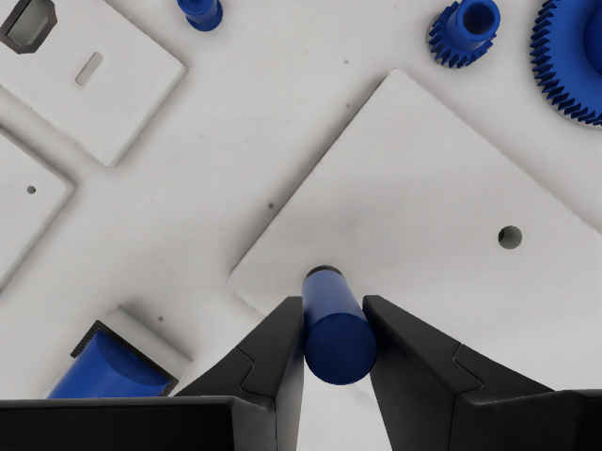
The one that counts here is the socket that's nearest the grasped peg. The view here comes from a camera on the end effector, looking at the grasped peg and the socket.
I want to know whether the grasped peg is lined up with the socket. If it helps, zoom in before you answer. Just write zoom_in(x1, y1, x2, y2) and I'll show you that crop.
zoom_in(230, 220, 370, 360)
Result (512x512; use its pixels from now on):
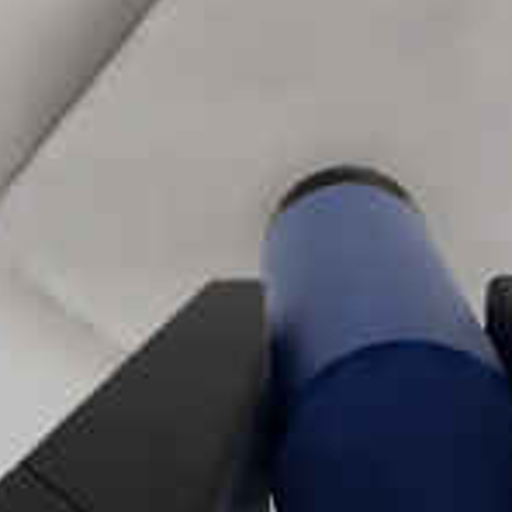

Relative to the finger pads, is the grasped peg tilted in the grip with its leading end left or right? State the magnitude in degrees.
Right, 0.2 degrees

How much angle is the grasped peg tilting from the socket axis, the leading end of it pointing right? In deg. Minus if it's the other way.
-1.1

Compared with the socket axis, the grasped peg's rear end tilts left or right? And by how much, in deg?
Right, 1.1 degrees

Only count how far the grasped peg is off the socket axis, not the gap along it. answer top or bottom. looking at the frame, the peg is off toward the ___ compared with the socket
top

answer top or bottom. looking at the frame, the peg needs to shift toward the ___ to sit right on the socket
bottom

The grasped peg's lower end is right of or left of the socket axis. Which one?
Left

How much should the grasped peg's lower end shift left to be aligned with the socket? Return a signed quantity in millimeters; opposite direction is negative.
-1.0

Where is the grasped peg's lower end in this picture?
(348, 269)

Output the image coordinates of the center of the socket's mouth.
(347, 245)

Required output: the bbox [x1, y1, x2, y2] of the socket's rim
[267, 166, 426, 322]

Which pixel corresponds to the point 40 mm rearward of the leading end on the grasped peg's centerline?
(390, 415)

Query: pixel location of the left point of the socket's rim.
(266, 244)

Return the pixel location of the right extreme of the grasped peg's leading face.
(437, 269)

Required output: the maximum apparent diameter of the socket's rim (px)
160 px

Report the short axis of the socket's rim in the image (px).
154 px

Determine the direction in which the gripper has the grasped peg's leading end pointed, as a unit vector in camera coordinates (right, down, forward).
[-0.01, -0.08, 1.00]

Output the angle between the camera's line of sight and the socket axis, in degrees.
13.6 degrees

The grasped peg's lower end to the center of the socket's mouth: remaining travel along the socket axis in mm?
Hard to tell from nearly end-on: about 12 to 29 mm. A side view would help.

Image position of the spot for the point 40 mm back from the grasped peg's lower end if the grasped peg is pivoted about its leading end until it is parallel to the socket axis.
(379, 421)

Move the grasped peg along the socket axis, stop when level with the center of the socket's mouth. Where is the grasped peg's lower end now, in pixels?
(337, 218)

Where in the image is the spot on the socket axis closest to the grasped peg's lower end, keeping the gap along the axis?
(359, 300)
